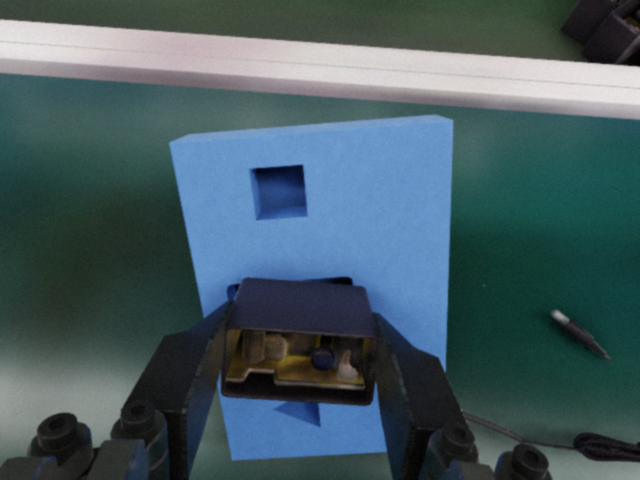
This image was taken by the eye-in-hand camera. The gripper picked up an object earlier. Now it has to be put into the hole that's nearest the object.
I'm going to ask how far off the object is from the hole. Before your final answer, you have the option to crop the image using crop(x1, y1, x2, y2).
crop(160, 210, 430, 480)
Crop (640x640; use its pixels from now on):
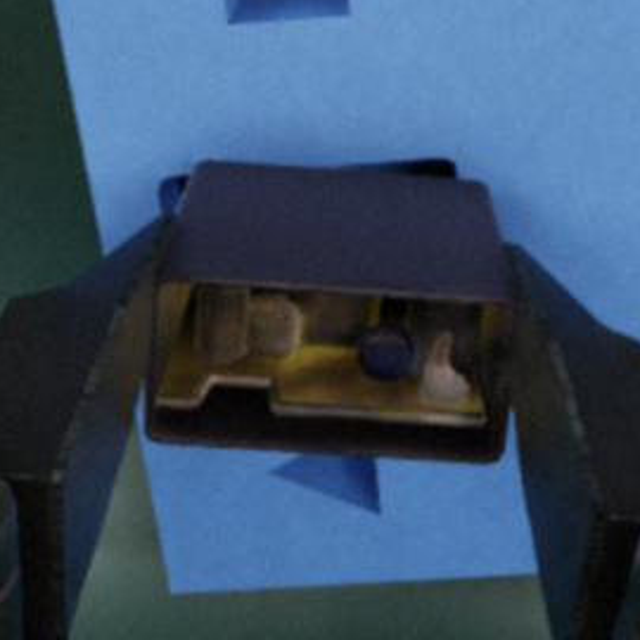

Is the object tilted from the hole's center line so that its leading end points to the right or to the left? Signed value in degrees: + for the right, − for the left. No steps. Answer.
-1

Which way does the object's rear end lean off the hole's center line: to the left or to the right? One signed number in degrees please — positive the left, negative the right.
-1

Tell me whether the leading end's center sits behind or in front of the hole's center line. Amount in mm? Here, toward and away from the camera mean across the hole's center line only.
2 mm in front

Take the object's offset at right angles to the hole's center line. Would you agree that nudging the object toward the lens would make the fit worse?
Yes

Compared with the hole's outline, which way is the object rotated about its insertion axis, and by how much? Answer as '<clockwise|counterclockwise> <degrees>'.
clockwise 10

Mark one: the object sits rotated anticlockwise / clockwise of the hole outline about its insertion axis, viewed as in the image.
clockwise

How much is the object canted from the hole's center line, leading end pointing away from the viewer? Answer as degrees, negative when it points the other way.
4

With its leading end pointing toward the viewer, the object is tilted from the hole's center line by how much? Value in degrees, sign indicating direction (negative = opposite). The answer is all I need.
-4

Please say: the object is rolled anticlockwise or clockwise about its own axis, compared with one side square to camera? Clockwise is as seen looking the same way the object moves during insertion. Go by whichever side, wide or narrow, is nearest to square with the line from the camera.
clockwise

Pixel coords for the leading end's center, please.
(337, 237)

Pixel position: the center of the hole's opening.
(313, 239)

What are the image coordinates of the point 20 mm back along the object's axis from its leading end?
(334, 297)

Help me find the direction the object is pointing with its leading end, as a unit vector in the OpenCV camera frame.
[-0.02, -0.29, 0.96]

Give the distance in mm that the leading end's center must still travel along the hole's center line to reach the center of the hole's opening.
3 mm

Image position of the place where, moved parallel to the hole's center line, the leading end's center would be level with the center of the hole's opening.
(337, 229)

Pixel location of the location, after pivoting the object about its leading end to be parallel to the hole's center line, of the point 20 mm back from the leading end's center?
(331, 304)

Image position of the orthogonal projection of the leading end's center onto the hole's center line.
(312, 247)

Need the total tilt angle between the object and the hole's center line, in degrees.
4
